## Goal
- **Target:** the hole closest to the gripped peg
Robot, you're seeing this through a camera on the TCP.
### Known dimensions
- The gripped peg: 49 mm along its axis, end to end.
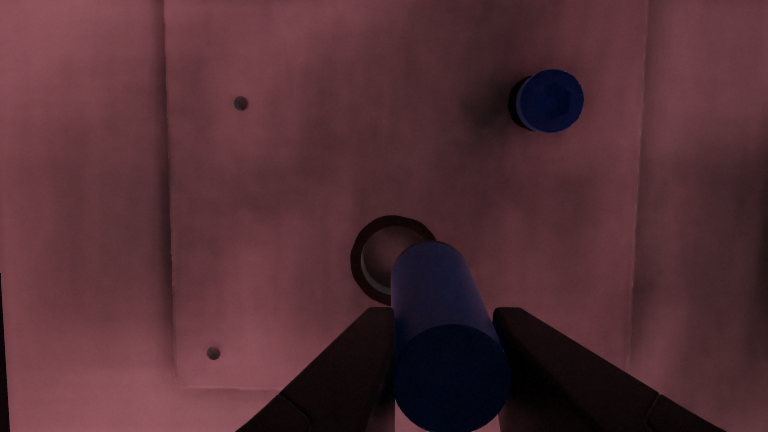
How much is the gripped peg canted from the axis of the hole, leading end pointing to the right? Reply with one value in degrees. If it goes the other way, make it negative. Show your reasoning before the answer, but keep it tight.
Leading end at (430, 278)
30 mm back along its center line: (440, 330)
If it were straight, that would be at (432, 317)
The difference has a component of 7.9 px to the right
At about 6.24 px/mm, that's 7.9 / 6.24 = 1.3 mm
Its back end leans asin(1.3 / 30) = 2° that way, so its leading end points to the left
Answer: -2
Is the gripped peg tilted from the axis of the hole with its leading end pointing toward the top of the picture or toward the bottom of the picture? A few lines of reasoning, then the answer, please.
Leading end at (430, 278)
30 mm back along its center line: (440, 330)
If it were straight, that would be at (432, 317)
The difference has a component of 12.9 px toward the bottom of the picture
At about 6.06 px/mm, that's 12.9 / 6.06 = 2.1 mm
Its back end leans asin(2.1 / 30) = 4° that way, so its leading end points toward the top of the picture
Answer: up
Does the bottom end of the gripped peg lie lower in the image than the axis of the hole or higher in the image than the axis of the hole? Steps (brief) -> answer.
Leading end at (430, 278), hole at (396, 261)
Gap along the axis ≈ 24.1 mm
Pushed straight in, it lands at (428, 256)
Its miss has a component of 5.0 px toward the top of the picture
Scale that way ≈ 4.13 px/mm
Offset = 5.0 / 4.13 = 1.2 mm
Answer: higher
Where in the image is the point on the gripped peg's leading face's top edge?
(430, 239)
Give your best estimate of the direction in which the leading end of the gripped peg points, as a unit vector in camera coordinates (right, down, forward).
[0.01, -0.19, 0.98]
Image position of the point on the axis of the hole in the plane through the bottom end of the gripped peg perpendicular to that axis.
(392, 283)
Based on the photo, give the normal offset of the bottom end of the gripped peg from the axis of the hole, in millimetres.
7.8
